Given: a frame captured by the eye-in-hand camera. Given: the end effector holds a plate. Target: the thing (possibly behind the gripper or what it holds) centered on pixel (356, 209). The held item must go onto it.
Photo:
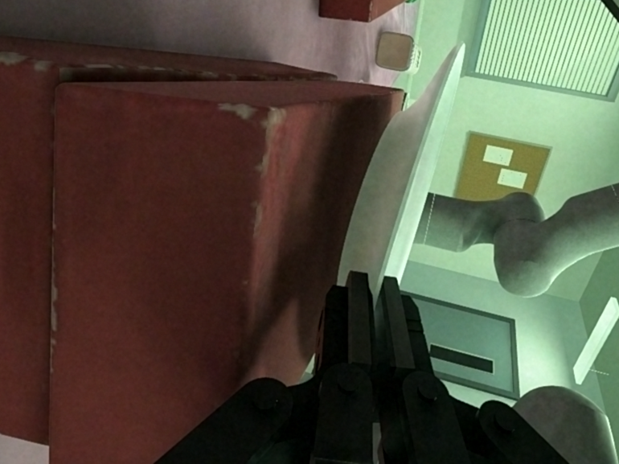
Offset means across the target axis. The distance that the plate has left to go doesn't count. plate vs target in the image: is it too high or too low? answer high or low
high

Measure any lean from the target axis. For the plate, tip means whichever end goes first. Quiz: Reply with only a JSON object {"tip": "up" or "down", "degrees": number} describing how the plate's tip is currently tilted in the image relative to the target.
{"tip": "up", "degrees": 5}
